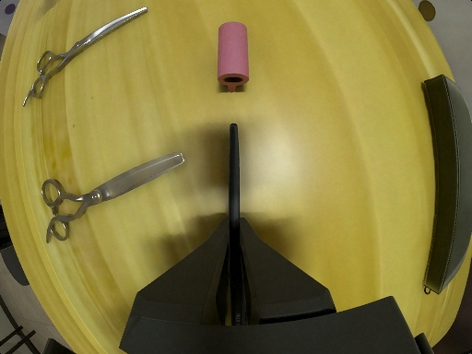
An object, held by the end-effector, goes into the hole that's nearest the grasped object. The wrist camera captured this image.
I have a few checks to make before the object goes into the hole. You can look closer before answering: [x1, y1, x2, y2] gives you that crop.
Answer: [140, 40, 300, 200]
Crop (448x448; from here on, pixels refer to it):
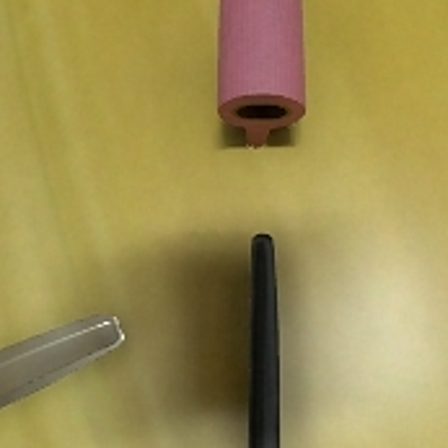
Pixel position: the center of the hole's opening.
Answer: [261, 112]
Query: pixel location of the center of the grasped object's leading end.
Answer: [262, 233]
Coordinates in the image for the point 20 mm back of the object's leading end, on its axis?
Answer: [262, 328]
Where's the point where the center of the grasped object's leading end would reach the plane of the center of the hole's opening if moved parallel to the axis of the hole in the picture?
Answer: [261, 127]
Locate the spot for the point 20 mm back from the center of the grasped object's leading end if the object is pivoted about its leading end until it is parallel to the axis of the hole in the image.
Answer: [263, 329]
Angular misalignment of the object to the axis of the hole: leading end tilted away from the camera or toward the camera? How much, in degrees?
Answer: 1° away
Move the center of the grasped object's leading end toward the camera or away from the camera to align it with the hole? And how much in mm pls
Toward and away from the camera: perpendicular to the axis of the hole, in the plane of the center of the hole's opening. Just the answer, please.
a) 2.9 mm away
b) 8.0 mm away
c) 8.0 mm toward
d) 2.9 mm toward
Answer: c
